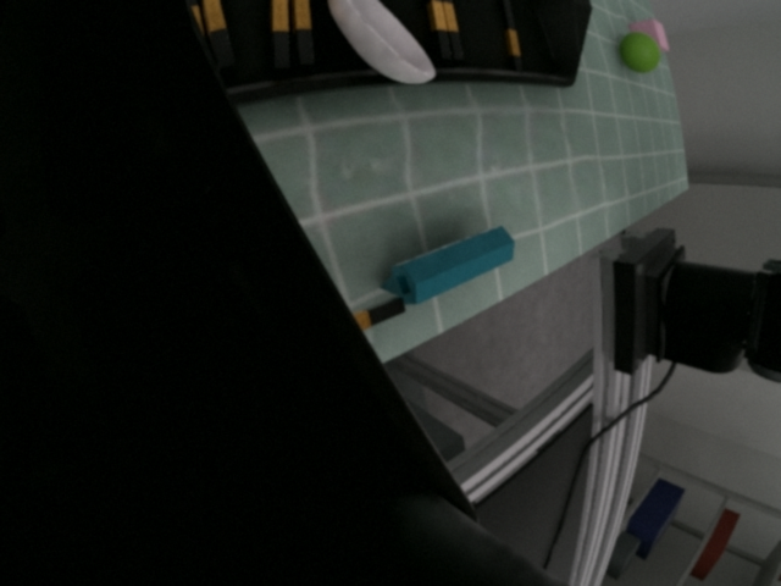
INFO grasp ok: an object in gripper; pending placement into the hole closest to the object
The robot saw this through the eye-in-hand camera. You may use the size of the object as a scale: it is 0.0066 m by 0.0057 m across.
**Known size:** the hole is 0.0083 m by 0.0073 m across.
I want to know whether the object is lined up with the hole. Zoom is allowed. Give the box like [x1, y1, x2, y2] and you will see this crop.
[320, 250, 450, 380]
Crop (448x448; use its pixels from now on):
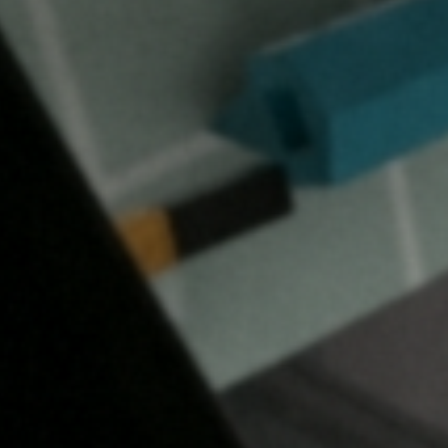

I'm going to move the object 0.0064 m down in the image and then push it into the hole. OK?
Not yet. That move goes the wrong way. Swing the object's rear end 11° farther from the camera, pivoting on its leading end. Turn it 6° counterclockwise, as seen from its rear end. Move the object 0.0064 m up in the image. Then push it straight in.

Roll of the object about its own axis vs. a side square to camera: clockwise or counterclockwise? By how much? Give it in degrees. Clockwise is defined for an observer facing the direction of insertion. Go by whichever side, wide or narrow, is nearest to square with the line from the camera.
Hard to tell from this view: probably between 45° clockwise and 11° clockwise. I'd look again from closer, or from another side.

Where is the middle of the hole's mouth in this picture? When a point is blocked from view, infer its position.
(288, 121)

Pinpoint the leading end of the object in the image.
(279, 186)

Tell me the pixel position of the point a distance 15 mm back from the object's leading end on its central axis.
(177, 228)

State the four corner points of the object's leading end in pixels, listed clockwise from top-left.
(258, 159), (289, 160), (300, 214), (270, 211)

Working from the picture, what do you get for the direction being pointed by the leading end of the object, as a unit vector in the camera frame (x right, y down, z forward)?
[0.76, -0.28, 0.59]

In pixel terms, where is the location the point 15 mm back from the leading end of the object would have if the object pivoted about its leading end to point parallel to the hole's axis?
(168, 236)

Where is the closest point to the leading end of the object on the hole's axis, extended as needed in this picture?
(257, 134)

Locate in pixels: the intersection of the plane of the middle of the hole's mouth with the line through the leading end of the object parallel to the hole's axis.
(310, 172)

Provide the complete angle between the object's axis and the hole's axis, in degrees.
11
